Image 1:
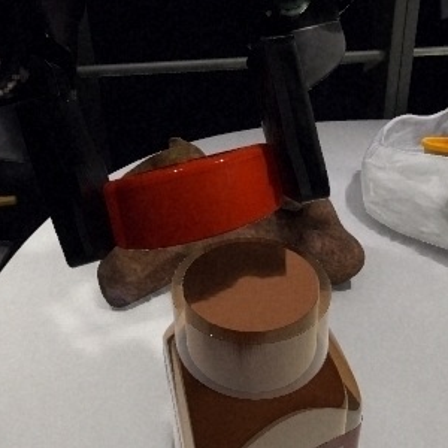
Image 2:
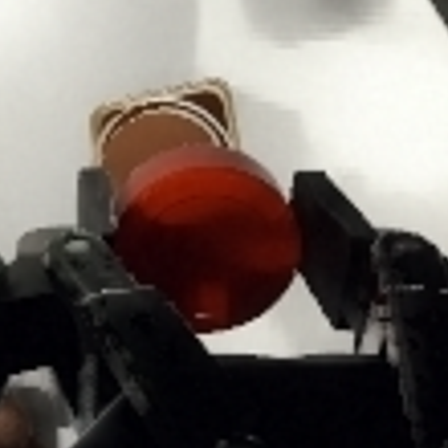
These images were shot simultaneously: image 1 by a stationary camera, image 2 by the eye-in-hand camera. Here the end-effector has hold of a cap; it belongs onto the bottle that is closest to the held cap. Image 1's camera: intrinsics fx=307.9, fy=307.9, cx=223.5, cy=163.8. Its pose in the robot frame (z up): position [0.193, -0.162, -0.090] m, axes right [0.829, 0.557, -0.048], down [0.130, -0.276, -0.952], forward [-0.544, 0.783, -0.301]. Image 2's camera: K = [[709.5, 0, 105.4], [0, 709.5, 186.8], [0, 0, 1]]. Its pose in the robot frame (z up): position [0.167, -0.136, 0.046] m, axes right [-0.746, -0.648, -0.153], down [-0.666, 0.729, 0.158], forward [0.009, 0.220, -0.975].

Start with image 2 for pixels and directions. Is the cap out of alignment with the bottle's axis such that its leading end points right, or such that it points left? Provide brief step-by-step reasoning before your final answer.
Leading end at [198, 227]
10 mm back along its center line: [204, 247]
If it were straight, that would be at [197, 236]
The difference has a component of 7.1 px right
At about 4.3 px/mm, that's 7.1 / 4.3 = 1.7 mm
Its rear end leans asin(1.7 / 10) = 10° that way, so its leading end points left
Answer: Left
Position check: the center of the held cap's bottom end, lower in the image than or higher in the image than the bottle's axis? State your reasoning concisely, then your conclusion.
Leading end at [198, 227], bottle at [161, 174]
Gap along the axis ≈ 11.6 mm
Pushed straight on, it lands at [200, 218]
Its miss has a component of 43.0 px down in the image
Scale that way ≈ 3.74 px/mm
Offset = 43.0 / 3.74 = 11.5 mm
Answer: Lower
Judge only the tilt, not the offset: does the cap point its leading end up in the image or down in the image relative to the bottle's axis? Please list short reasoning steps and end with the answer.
Leading end at [198, 227]
10 mm back along its center line: [204, 247]
If it were straight, that would be at [197, 236]
The difference has a component of 10.8 px down in the image
At about 4.15 px/mm, that's 10.8 / 4.15 = 2.6 mm
Its rear end leans asin(2.6 / 10) = 15° that way, so its leading end points up in the image
Answer: Up
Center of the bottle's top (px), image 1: [249, 276]
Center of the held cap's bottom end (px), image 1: [201, 216]
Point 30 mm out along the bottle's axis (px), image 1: [245, 159]
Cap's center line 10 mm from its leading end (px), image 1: [192, 180]
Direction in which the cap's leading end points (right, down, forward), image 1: [0.24, 0.97, 0.06]
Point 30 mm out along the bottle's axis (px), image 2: [151, 193]
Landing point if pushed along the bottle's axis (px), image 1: [204, 254]
